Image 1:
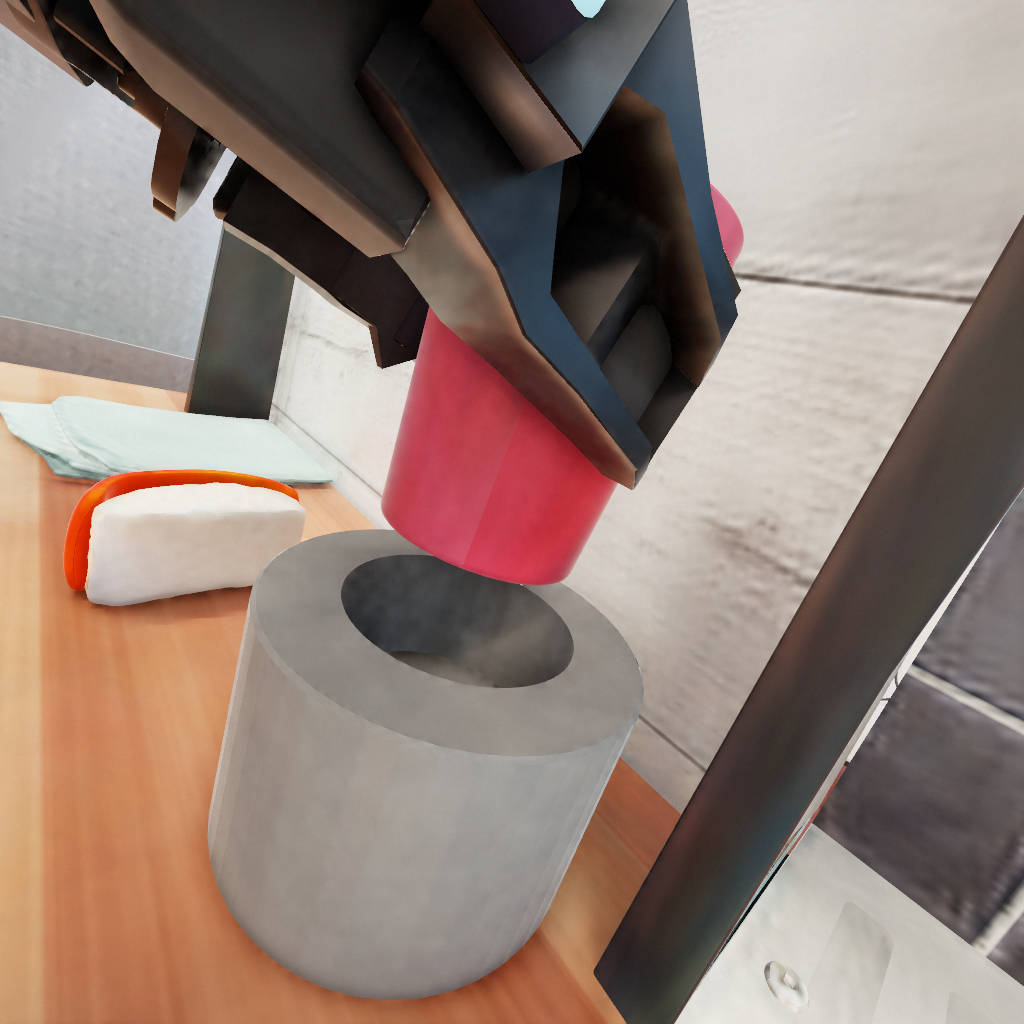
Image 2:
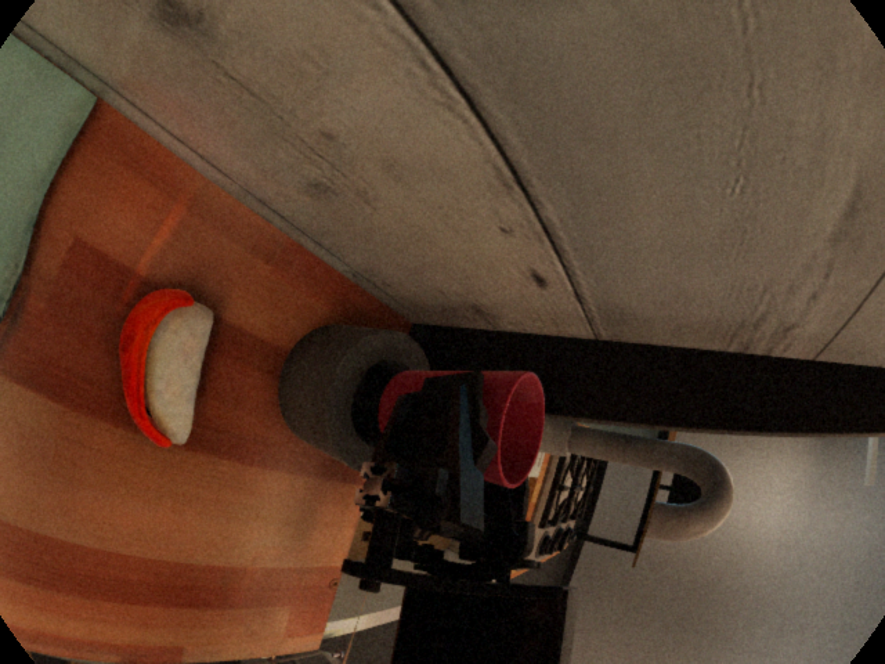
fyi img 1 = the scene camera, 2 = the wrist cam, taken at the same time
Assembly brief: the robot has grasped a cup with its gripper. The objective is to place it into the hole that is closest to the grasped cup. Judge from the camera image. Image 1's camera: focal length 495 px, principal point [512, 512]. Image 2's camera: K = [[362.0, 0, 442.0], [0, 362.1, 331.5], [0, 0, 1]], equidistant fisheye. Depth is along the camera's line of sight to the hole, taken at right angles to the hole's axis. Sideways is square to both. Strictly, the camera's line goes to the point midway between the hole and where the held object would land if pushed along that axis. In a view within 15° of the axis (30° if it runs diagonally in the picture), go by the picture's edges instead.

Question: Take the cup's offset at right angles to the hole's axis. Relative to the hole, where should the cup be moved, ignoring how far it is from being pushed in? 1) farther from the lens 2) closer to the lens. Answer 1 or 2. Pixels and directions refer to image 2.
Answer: 1
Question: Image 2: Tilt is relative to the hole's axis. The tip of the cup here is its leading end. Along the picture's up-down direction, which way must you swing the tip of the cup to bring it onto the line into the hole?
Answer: Upward
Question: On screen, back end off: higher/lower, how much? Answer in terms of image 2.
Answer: Higher, 4°
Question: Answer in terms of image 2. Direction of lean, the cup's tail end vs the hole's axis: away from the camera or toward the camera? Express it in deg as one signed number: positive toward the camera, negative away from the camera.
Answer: -1
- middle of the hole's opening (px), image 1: [462, 608]
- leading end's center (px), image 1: [476, 538]
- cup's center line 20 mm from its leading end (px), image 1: [518, 428]
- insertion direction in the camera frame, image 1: [-0.31, 0.91, 0.27]
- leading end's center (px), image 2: [404, 409]
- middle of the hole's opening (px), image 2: [387, 403]
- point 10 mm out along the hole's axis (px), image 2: [403, 408]
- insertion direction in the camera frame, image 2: [-0.79, -0.08, 0.61]
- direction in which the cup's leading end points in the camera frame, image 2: [-0.82, -0.02, 0.58]
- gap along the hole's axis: 12.8 mm
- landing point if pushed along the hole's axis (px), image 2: [384, 403]
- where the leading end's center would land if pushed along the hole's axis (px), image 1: [455, 603]
